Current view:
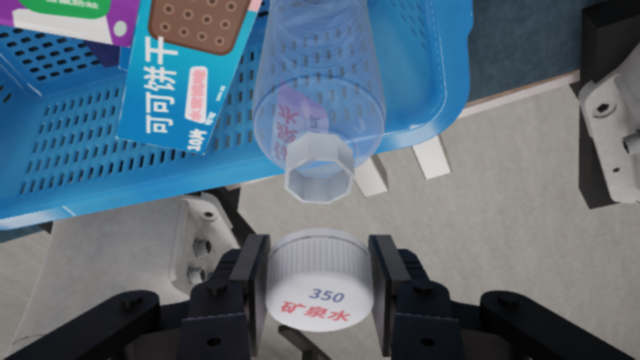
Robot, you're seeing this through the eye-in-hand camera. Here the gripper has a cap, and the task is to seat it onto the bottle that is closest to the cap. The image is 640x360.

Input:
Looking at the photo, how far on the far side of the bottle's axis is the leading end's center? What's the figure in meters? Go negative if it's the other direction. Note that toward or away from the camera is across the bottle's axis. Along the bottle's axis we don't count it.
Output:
-0.0023
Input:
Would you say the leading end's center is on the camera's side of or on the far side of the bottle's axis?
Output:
Camera's side
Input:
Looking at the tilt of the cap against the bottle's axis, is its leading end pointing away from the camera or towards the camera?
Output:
Away
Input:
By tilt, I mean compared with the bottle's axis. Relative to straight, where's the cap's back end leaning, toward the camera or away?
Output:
It's leaning toward the camera.
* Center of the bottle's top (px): (319,182)
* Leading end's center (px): (319,260)
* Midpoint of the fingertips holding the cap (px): (319,269)
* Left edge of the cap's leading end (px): (268,260)
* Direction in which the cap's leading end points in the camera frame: [-0.01, -0.70, 0.72]
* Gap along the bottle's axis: 0.0360 m
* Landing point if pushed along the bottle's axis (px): (318,177)
